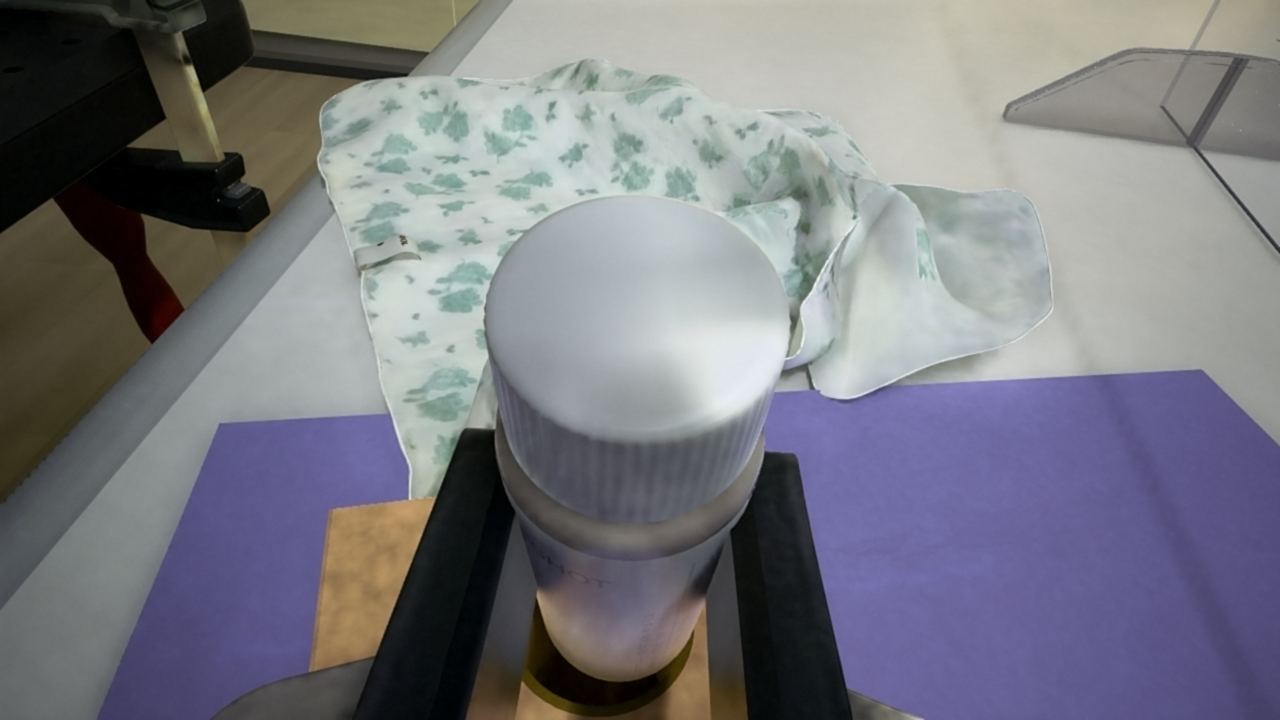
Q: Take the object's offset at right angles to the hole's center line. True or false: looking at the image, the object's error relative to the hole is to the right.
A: True
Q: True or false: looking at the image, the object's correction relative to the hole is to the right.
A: False
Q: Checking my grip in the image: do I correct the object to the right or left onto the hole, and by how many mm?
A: Left, 2.9 mm
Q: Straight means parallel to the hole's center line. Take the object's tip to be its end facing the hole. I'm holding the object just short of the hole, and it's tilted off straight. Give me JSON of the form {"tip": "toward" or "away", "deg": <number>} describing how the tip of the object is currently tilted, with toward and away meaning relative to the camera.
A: {"tip": "away", "deg": 14.4}
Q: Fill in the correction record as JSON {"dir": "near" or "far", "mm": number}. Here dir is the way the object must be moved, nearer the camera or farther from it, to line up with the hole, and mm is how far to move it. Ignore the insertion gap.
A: {"dir": "near", "mm": 1.6}
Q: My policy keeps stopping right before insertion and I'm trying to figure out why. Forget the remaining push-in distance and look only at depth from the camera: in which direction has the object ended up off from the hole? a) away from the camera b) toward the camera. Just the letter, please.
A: a
